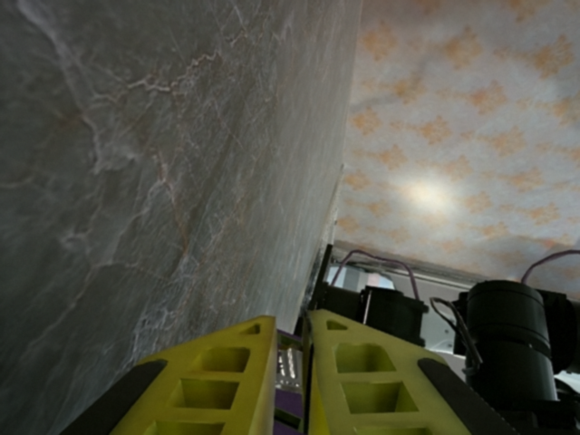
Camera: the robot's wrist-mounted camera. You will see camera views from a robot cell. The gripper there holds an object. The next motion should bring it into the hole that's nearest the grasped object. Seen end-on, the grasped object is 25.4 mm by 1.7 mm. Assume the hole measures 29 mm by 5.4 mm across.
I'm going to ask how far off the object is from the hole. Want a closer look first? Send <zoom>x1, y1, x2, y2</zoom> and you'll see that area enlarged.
<zoom>210, 265, 380, 435</zoom>
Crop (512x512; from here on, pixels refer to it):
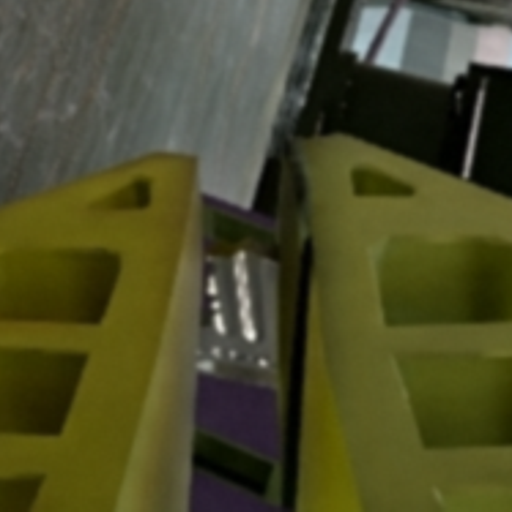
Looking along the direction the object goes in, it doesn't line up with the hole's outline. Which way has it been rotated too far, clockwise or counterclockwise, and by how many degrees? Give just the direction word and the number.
counterclockwise 12
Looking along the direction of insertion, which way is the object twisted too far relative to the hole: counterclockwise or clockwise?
counterclockwise
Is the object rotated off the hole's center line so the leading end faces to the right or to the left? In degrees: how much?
Right, 1 deg
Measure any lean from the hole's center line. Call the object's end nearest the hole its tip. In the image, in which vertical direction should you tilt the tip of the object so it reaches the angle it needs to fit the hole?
Down
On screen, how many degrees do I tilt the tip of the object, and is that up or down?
4°, down
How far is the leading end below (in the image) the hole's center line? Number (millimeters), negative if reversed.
6
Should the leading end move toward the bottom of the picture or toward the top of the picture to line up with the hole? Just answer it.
Up
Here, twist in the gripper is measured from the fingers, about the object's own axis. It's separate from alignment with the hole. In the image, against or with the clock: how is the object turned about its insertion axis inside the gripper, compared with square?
with the clock
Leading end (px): (256, 377)
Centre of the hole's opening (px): (194, 447)
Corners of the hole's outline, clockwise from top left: (129, 400), (274, 464), (264, 497), (116, 429)
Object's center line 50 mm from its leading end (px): (247, 249)
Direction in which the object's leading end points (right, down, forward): [0.03, 0.64, 0.77]
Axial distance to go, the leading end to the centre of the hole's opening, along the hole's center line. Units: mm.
Can't tell exactly when looking along the axis: about 57 to 79 mm. A side view would settle it.
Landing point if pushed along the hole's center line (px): (259, 487)
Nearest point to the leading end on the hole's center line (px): (169, 326)
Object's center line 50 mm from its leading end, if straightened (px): (252, 216)
